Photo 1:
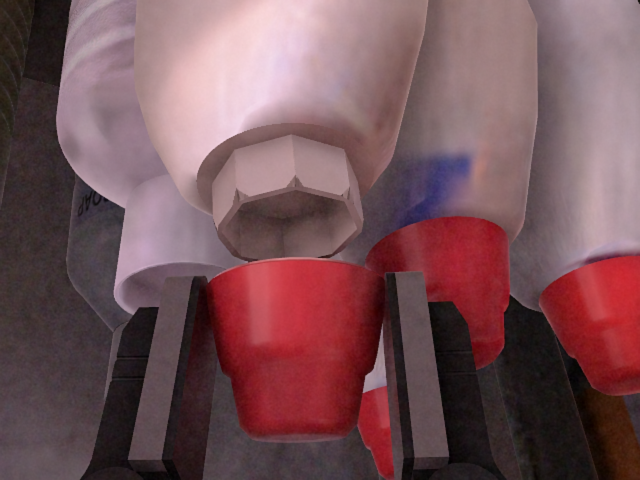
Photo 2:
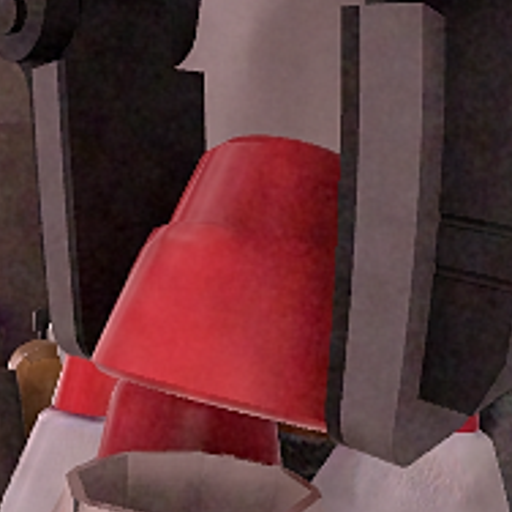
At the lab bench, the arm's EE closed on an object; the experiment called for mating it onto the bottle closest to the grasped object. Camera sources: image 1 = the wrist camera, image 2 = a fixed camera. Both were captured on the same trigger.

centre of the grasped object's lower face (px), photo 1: [296, 287]
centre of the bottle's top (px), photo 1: [290, 230]
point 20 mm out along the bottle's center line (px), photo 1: [299, 326]
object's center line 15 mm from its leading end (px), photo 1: [297, 364]
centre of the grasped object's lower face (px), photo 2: [241, 399]
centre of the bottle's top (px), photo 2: [191, 480]
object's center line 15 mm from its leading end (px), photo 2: [272, 271]
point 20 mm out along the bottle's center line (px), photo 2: [201, 291]
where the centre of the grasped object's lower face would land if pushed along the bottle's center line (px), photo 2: [236, 469]
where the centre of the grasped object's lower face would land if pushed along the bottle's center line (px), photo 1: [293, 250]

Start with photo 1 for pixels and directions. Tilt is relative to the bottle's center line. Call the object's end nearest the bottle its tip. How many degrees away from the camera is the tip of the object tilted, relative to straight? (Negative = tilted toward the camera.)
-10°

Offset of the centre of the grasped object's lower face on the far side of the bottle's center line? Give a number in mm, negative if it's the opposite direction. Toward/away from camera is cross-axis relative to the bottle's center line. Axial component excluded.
7.7

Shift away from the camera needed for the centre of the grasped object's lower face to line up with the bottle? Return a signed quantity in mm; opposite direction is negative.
-7.7
